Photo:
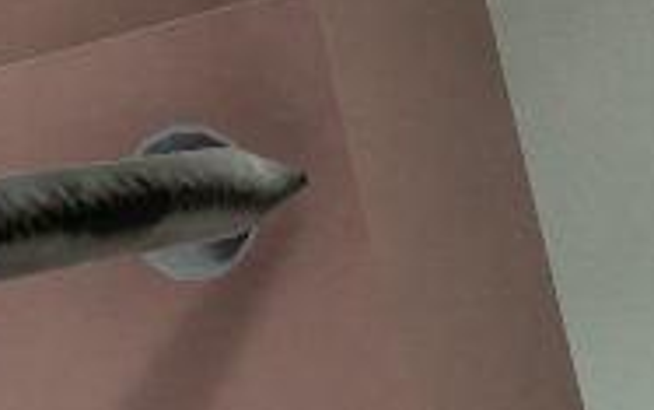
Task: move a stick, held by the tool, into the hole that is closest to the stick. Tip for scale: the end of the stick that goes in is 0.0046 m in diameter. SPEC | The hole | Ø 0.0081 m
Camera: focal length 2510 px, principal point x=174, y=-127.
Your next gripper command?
Move the stick 8.1 mm to the far side. Then slide it straight in.
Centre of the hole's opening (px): x=189, y=202
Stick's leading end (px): x=300, y=179
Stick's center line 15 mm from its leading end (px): x=165, y=201
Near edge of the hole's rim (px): x=252, y=188
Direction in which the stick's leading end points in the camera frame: [0.48, 0.03, 0.88]
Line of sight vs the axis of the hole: 29 deg
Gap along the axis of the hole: 2.0 mm
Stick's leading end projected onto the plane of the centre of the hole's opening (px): x=316, y=176
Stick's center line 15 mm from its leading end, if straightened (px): x=166, y=208
